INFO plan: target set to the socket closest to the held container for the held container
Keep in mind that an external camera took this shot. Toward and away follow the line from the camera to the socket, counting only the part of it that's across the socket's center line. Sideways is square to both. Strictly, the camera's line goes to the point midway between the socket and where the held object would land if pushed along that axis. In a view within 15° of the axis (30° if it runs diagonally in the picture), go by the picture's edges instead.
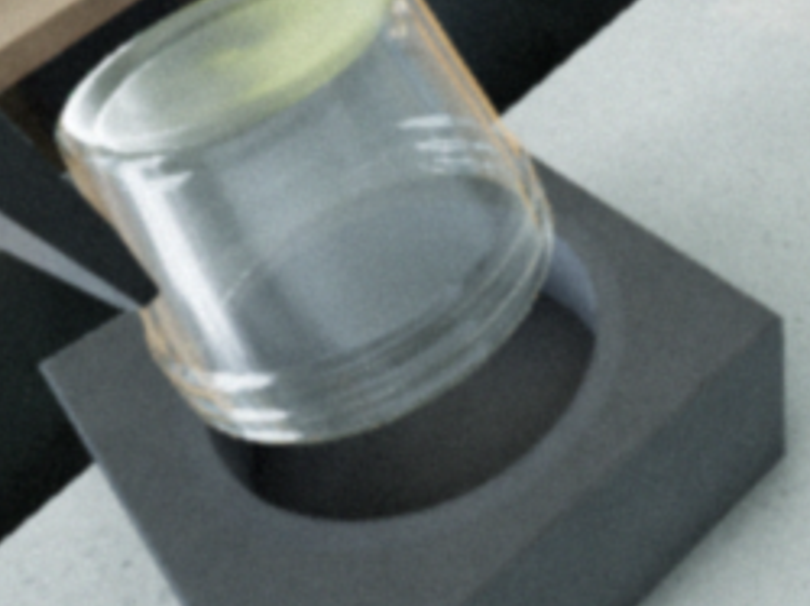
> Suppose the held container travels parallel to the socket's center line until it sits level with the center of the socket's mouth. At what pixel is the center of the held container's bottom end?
(384, 314)
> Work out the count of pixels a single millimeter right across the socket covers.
4.8
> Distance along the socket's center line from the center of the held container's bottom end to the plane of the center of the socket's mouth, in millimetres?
8.4 mm
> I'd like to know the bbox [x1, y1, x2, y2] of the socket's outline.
[205, 202, 596, 521]
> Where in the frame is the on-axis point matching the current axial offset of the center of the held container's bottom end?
(392, 312)
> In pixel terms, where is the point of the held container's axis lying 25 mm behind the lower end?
(324, 202)
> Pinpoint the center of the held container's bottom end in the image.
(373, 289)
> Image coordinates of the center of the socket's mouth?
(402, 337)
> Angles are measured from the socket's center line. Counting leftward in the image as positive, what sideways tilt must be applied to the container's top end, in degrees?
-5.8°
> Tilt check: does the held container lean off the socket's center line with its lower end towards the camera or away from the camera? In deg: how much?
8.4° towards
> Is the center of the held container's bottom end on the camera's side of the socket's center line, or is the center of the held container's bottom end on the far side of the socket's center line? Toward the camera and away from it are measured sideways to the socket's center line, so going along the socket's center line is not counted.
Far side
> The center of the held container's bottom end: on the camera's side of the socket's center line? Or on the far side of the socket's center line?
Far side
